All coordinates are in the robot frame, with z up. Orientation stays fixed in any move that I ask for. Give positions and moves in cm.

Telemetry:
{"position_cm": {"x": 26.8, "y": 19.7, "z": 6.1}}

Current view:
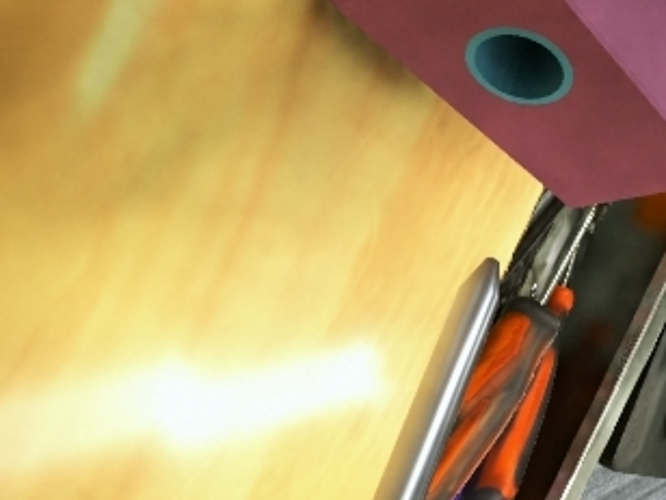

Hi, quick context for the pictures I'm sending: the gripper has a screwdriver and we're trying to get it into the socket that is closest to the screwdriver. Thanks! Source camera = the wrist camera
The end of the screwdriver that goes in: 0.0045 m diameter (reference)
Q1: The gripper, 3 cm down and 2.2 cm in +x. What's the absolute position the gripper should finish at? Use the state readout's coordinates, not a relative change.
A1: {"x": 29.0, "y": 19.7, "z": 3.1}
